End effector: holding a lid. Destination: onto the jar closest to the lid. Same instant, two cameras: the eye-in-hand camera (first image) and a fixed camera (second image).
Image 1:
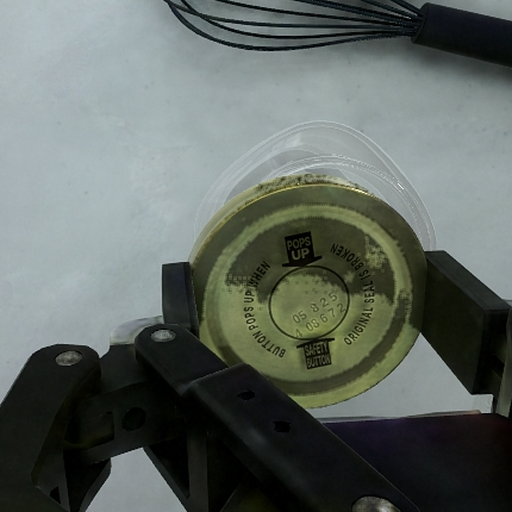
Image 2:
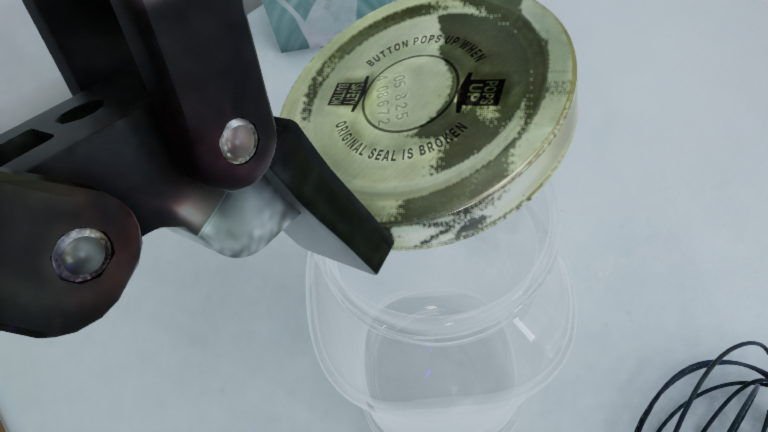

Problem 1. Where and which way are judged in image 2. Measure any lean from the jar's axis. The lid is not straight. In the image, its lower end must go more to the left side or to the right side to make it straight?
left

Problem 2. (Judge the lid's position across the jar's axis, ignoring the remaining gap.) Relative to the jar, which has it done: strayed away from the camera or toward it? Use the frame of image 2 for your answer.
away
